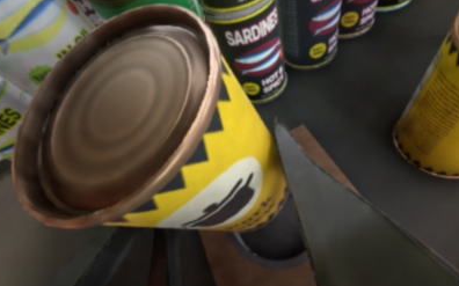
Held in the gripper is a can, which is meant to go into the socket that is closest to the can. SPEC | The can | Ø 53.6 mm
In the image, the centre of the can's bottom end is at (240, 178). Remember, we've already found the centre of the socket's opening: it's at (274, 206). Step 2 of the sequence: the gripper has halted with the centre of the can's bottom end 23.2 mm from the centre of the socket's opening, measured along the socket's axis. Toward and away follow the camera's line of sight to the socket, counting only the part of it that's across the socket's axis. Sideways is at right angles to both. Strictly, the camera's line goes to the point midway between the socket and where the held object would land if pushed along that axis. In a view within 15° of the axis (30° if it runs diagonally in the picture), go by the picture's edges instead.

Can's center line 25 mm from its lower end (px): (221, 166)
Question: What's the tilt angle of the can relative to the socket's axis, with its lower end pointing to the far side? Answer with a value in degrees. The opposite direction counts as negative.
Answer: 4
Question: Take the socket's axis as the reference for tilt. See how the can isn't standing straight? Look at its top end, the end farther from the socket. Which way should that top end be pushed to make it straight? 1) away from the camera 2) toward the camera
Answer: 1
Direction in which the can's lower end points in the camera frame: [0.33, 0.40, 0.85]
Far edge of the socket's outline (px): (250, 169)
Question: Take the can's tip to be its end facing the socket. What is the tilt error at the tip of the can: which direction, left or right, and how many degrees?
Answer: Right, 9°
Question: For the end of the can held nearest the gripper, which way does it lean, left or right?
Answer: left
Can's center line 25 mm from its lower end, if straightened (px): (227, 158)
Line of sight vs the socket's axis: 15 degrees
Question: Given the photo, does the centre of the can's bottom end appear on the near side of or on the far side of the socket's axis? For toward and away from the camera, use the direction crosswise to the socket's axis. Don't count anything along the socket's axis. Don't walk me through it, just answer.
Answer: Far side
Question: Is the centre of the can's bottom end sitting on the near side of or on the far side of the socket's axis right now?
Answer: Far side
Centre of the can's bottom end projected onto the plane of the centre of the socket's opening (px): (249, 191)
